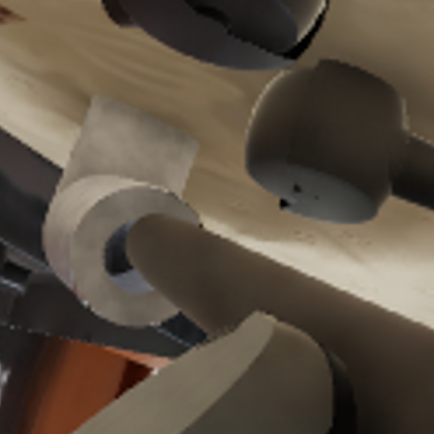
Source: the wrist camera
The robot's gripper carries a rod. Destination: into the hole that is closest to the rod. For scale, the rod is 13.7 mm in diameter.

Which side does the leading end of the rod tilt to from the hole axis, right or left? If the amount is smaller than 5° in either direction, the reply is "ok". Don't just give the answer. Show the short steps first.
Leading end at (156, 244)
50 mm back along its center line: (218, 284)
If it were straight, that would be at (235, 282)
The difference has a component of 16.9 px left
At about 6.27 px/mm, that's 16.9 / 6.27 = 2.7 mm
Its back end leans asin(2.7 / 50) = 3° that way, so its leading end points right
Answer: ok
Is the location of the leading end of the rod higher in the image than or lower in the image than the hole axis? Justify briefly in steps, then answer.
Leading end at (156, 244), hole at (139, 256)
Gap along the axis ≈ 29.1 mm
Pushed straight in, it lands at (125, 229)
Its miss has a component of 27.5 px up in the image
Scale that way ≈ 4.4 px/mm
Offset = 27.5 / 4.4 = 6.2 mm
Answer: Higher
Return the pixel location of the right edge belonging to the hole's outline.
(175, 255)
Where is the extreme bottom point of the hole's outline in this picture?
(140, 293)
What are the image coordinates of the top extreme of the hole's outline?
(139, 219)
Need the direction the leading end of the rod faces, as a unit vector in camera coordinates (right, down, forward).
[-0.24, 0.03, 0.97]
